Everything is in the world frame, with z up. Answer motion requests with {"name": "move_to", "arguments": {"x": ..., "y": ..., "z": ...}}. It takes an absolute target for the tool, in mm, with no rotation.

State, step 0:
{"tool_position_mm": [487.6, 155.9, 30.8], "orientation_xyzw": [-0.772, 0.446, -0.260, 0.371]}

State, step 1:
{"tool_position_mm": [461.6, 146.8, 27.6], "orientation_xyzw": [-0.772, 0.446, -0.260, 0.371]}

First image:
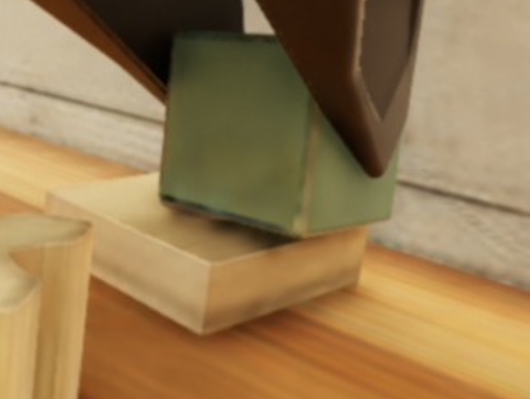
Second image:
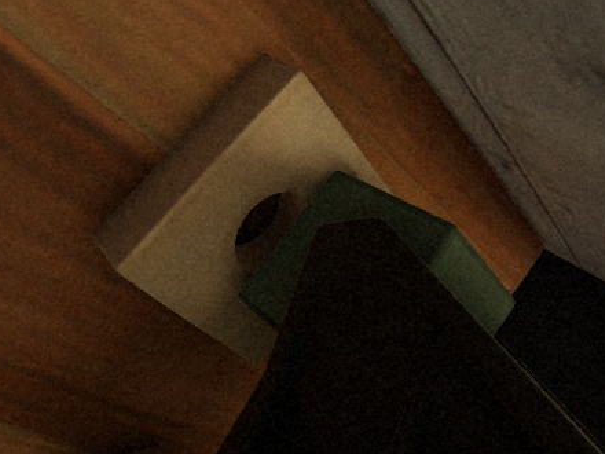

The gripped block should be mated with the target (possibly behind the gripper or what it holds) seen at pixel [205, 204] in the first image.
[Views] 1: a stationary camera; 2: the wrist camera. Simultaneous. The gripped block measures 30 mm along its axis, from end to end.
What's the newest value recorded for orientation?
[-0.772, 0.446, -0.260, 0.371]
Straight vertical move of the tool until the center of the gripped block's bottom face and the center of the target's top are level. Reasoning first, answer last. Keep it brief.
Now at [461.6, 146.8, 27.6]
Move by [0.0, 0.0, -2.4]
x: 461.6 + 0.0 = 461.6
y: 146.8 + 0.0 = 146.8
z: 27.6 - 2.4 = 25.2
Answer: {"name": "move_to", "arguments": {"x": 461.6, "y": 146.8, "z": 25.2}}
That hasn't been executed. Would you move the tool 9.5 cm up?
{"name": "move_to", "arguments": {"x": 461.6, "y": 146.8, "z": 122.6}}
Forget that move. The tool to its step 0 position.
{"name": "move_to", "arguments": {"x": 487.6, "y": 155.9, "z": 30.8}}
